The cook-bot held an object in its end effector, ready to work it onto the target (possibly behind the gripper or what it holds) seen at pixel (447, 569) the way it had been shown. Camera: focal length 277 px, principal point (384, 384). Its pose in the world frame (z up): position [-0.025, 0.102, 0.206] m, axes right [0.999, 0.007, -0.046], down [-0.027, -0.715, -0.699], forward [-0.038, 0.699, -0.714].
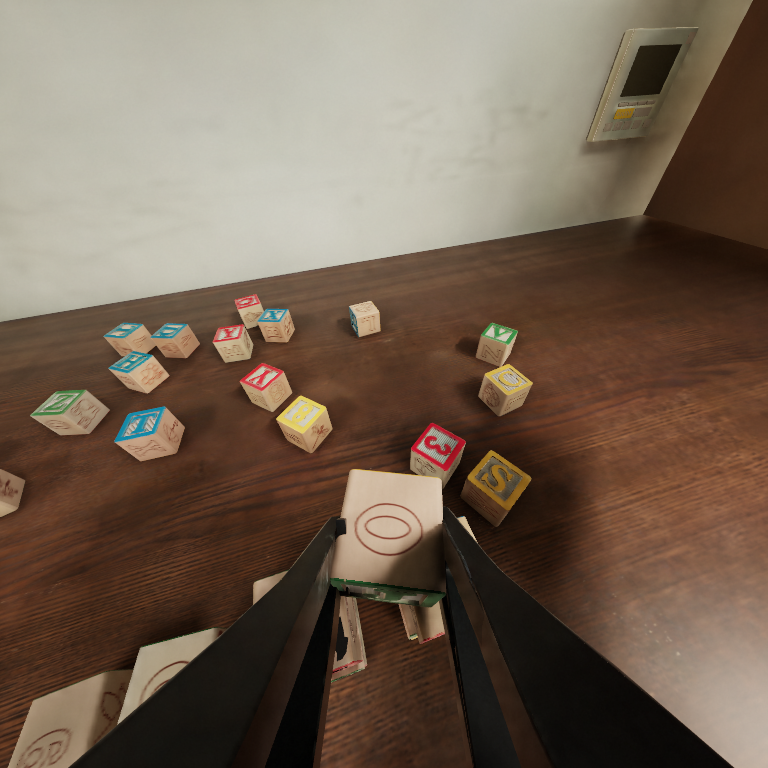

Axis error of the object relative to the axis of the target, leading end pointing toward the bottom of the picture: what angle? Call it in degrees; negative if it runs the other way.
0
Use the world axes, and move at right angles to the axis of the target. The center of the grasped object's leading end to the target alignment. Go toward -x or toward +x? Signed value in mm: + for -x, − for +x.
-20.2
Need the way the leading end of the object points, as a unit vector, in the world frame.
[-0.05, 0.01, -1.00]
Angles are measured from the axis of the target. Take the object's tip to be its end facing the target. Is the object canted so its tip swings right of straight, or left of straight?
Left
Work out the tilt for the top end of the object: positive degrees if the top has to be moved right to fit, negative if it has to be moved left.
-3°
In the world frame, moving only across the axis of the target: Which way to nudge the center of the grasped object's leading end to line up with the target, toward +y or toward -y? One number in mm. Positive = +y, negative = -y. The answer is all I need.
-5.7
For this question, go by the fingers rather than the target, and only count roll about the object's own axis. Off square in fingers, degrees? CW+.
+8°
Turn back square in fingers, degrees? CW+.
-8°
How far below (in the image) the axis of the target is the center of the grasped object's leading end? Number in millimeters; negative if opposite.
-5.8
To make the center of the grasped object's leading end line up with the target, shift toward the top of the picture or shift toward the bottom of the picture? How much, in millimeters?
down, 5.8 mm
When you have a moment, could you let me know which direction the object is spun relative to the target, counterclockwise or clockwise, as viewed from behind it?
Clockwise
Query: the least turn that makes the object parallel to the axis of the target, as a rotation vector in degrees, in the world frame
[0, -3, 0]
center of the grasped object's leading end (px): (389, 549)
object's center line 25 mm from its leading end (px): (391, 527)
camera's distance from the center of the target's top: 11.9 cm
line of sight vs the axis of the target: 13°
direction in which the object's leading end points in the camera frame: [-0.01, 0.69, 0.72]
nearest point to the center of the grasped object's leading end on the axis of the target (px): (448, 567)
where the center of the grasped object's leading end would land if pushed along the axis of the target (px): (389, 551)
